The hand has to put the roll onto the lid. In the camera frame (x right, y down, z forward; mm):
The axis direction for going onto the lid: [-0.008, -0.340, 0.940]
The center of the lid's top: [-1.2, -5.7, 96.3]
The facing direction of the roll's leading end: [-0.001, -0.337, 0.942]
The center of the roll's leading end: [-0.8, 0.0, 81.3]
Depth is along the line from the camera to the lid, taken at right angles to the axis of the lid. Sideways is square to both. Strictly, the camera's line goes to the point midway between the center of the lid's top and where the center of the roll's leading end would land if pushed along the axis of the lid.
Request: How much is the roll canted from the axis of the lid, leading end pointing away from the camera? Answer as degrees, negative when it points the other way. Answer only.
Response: 0
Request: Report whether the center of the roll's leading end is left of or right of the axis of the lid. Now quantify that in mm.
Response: 0.3 mm right
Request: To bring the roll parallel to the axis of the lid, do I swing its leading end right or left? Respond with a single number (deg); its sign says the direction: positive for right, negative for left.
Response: 0
